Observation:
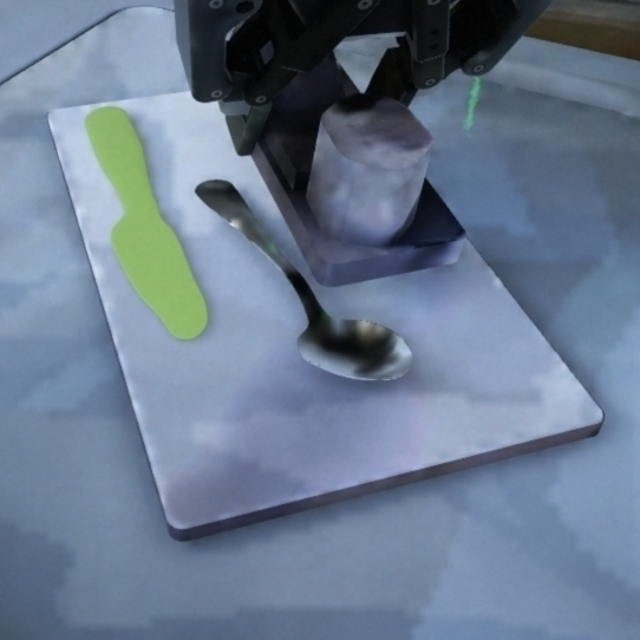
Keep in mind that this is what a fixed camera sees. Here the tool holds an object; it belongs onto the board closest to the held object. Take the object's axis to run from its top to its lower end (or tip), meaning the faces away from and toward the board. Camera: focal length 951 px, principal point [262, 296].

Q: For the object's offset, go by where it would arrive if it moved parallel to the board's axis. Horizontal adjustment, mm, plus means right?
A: -18.7 mm
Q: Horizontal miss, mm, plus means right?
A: 18.7 mm
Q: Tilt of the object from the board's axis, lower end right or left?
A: left
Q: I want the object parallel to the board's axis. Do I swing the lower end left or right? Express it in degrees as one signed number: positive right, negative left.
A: 6.3
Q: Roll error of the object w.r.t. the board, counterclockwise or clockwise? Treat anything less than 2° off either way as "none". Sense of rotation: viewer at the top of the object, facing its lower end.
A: none
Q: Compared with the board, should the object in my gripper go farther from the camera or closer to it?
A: It should go closer to the camera.
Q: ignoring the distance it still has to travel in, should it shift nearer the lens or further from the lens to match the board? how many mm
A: nearer the lens, 6.1 mm
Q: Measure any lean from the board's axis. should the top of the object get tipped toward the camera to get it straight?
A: no
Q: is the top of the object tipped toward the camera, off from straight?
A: yes
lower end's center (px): [322, 161]
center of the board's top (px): [274, 232]
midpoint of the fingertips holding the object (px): [304, 134]
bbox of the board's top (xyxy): [44, 70, 618, 529]
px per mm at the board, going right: 2.3
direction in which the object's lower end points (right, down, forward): [-0.12, 0.72, 0.68]
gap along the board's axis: 32.6 mm
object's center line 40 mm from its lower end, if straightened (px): [328, 71]
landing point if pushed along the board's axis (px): [318, 226]
